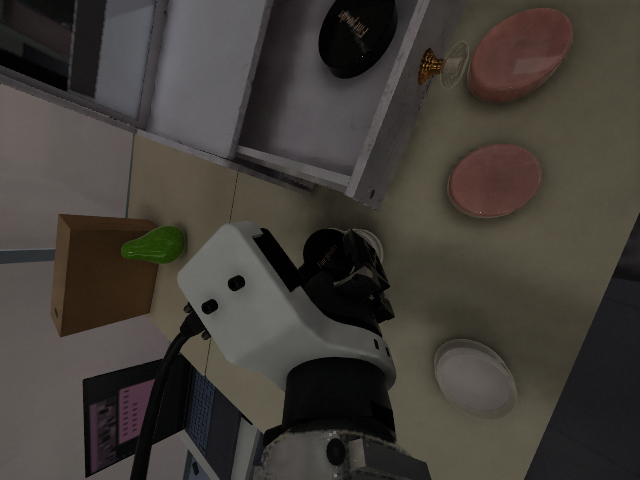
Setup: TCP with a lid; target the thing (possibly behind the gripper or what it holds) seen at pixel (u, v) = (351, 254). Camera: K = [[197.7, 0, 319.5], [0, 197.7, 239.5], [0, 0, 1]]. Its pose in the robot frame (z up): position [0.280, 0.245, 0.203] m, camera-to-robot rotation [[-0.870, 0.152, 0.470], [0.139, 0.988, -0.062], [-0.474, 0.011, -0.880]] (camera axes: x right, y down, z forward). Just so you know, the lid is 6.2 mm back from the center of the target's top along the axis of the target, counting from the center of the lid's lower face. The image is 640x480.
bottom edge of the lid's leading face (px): [337, 279]
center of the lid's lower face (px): [331, 253]
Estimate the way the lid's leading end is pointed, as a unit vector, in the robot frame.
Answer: [0.11, -0.11, -0.99]
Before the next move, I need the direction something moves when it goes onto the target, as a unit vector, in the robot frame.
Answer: [0.00, 0.00, -1.00]
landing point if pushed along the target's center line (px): [333, 253]
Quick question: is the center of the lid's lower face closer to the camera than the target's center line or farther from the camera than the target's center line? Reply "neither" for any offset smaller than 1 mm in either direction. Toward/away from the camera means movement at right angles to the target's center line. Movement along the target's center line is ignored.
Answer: farther
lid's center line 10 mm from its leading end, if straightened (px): [326, 254]
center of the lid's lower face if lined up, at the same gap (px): [349, 255]
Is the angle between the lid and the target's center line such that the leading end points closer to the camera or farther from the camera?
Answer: farther
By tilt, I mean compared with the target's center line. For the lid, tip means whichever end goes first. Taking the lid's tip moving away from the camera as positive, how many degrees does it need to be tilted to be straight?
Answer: -6.0°
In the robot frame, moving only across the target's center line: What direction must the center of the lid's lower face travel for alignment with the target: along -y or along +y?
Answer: +y
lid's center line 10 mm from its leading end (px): [328, 255]
